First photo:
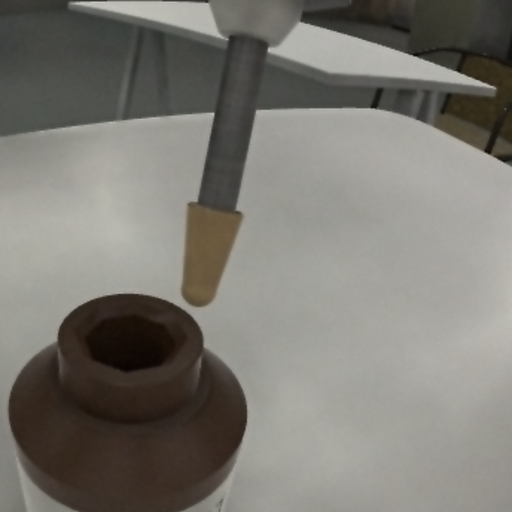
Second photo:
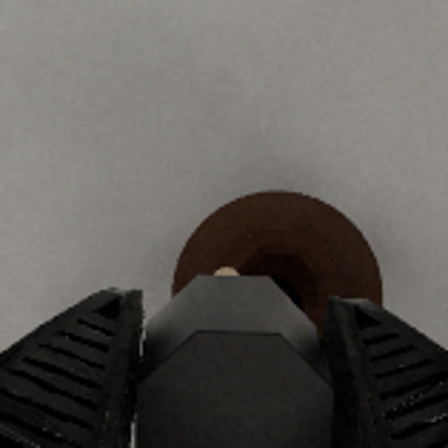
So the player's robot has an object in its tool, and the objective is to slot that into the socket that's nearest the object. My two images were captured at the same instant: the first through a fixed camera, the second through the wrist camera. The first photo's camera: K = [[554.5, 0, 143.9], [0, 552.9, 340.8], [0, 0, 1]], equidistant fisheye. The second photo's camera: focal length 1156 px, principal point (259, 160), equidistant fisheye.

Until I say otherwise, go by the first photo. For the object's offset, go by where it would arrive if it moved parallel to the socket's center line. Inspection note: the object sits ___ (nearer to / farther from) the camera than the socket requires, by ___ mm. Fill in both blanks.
Nearer to, 5 mm
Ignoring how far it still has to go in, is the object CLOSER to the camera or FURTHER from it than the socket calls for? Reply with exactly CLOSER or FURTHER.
CLOSER
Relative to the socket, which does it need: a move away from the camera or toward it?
away
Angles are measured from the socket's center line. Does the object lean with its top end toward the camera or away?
away
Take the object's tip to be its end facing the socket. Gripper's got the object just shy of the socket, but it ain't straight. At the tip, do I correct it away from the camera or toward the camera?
Away
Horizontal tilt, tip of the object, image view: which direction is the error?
Left
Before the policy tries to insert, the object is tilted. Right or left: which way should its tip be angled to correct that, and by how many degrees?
Right, 6.1 degrees
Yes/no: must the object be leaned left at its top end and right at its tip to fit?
yes
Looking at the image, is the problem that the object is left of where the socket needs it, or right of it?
It's right of it.
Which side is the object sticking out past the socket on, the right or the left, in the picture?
right
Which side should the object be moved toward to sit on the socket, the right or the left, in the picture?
left
